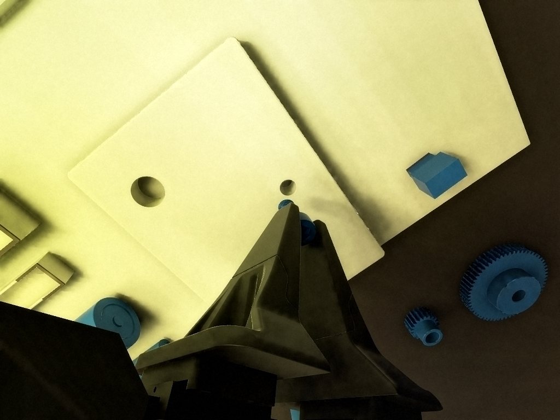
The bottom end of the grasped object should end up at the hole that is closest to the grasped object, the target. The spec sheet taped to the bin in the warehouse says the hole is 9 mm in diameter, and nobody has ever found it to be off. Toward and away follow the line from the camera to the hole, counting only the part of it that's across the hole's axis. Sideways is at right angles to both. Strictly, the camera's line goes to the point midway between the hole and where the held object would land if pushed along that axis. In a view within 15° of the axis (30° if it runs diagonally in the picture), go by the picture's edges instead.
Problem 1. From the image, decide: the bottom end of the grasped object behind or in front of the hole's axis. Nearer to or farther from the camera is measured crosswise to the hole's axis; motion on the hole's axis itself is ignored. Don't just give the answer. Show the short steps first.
Leading end at (286, 206), hole at (288, 187)
Gap along the axis ≈ 17.7 mm
Pushed straight in, it lands at (281, 194)
Its miss has a component of 3.1 px away from the viewer
Scale that way ≈ 1.71 px/mm
Offset = 3.1 / 1.71 = 1.8 mm
Answer: Behind
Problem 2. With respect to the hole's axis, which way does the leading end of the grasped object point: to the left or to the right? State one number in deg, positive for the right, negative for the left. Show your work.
Leading end at (286, 206)
20 mm back along its center line: (296, 224)
If it were straight, that would be at (293, 223)
The difference has a component of 2.9 px to the right
At about 2.25 px/mm, that's 2.9 / 2.25 = 1.3 mm
Its back end leans asin(1.3 / 20) = 4° that way, so its leading end points to the left
Answer: -4
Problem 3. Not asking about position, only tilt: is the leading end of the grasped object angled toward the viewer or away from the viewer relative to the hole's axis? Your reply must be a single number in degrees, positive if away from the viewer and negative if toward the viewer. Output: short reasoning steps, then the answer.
If it were straight, the grasped object would be seen about 24° from end-on
It's seen about 28° from end-on
Its back end leans 28 - 24 = 4° away from the viewer, so its leading end points toward the viewer
Answer: -4
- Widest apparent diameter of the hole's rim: 17 px
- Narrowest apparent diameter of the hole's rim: 15 px
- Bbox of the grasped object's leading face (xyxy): [278, 198, 294, 213]
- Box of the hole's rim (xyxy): [280, 179, 296, 195]
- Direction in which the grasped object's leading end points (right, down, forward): [-0.22, -0.41, 0.88]
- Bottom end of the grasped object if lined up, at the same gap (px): (293, 199)
